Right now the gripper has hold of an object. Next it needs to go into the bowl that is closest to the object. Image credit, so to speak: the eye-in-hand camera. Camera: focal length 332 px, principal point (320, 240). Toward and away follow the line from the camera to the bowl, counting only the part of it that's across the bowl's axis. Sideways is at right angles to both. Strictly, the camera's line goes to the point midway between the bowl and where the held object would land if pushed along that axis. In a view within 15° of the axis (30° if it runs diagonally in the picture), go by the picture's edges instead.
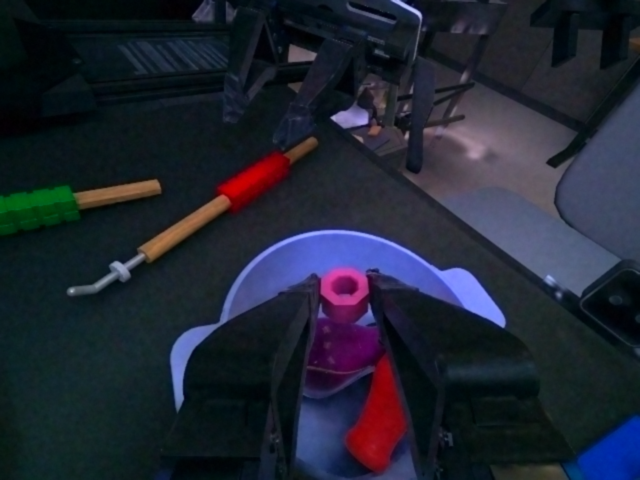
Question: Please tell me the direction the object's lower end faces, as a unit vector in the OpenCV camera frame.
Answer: [0.06, 0.75, 0.66]
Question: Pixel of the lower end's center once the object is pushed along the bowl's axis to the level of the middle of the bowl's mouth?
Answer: (341, 311)
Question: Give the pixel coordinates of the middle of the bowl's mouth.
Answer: (359, 324)
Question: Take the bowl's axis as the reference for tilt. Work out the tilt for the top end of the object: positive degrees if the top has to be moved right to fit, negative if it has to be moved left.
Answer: +14.9°
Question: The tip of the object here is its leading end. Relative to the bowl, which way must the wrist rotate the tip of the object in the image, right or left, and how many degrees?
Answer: Left, 14.9 degrees
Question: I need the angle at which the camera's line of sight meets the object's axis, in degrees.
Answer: 37.3°
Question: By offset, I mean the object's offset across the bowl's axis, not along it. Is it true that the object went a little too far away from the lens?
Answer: Yes
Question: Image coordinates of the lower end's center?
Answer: (344, 304)
